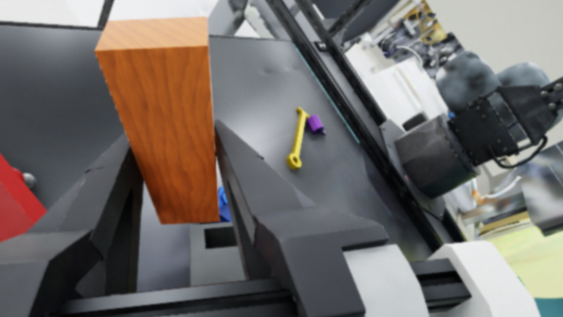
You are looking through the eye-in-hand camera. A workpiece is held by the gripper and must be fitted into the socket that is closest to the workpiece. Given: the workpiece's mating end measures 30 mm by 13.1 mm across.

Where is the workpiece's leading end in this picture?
(190, 216)
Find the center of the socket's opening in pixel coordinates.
(230, 236)
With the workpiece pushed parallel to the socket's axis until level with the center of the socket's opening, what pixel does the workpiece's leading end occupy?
(197, 259)
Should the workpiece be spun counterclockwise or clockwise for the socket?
Counterclockwise
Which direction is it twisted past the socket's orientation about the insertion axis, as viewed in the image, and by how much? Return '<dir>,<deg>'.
clockwise,3
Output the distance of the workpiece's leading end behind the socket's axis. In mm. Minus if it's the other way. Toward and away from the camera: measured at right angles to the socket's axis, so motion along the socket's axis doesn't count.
-16.2
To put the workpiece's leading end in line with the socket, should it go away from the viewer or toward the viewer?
Away
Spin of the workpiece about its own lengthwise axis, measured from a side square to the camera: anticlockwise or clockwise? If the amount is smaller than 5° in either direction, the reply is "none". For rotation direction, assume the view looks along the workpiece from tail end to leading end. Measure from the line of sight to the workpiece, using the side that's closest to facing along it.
Clockwise
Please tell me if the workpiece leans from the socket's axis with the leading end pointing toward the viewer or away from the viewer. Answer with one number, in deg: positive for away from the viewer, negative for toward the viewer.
+9
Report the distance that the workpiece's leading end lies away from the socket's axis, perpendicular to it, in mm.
27.5
